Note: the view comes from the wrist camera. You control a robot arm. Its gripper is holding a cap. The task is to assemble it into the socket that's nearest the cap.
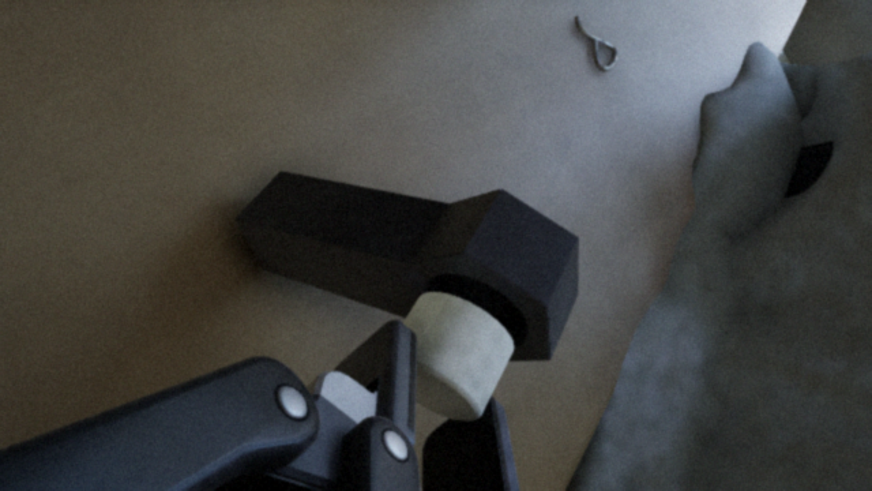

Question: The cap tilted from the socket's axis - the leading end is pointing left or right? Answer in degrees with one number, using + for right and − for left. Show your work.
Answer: Leading end at [464, 326]
10 mm back along its center line: [445, 360]
If it were straight, that would be at [446, 359]
The difference has a component of 0.3 px left
At about 4.33 px/mm, that's 0.3 / 4.33 = 0.1 mm
Its back end leans asin(0.1 / 10) = 1° that way, so its leading end points right
Answer: 1
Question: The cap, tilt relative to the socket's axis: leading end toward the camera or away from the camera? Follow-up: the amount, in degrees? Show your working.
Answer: If it were straight, the cap would be seen about 61° from end-on
It's seen about 66° from end-on
Its back end leans 66 - 61 = 5° away from the camera, so its leading end points toward the camera
Answer: Toward, 5°
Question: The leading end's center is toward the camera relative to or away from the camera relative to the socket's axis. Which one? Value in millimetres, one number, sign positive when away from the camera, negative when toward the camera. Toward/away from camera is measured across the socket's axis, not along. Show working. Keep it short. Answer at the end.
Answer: Leading end at [464, 326], socket at [474, 313]
Gap along the axis ≈ 9.7 mm
Pushed straight in, it lands at [480, 296]
Its miss has a component of 17.7 px toward the camera
Scale that way ≈ 2.05 px/mm
Offset = 17.7 / 2.05 = 8.6 mm
Answer: -8.6
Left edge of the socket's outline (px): [425, 285]
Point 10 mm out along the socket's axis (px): [458, 343]
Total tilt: 5°
